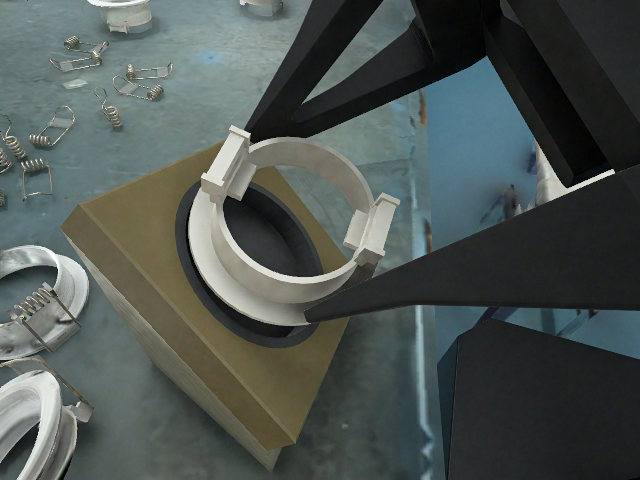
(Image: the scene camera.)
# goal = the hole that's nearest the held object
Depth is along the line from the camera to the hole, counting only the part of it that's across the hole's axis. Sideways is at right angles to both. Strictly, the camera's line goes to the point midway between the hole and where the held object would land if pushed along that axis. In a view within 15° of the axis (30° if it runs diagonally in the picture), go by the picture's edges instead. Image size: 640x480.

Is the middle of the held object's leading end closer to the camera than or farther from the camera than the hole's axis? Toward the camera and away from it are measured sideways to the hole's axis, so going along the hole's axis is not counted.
Closer

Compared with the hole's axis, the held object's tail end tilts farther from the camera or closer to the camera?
Closer

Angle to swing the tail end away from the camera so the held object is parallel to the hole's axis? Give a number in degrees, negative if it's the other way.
34

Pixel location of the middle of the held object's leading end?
[289, 229]

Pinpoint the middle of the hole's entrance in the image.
[261, 255]

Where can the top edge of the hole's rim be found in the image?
[213, 184]

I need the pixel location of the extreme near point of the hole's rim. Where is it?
[206, 293]

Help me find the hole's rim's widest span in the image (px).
171

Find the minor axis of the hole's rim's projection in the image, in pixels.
113

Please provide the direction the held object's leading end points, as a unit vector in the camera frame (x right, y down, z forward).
[-0.24, 0.37, 0.90]

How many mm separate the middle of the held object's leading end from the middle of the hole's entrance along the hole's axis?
22.6 mm

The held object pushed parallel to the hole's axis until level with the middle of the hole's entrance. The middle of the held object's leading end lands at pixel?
[245, 259]

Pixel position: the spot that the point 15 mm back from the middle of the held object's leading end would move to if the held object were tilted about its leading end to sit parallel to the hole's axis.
[322, 206]
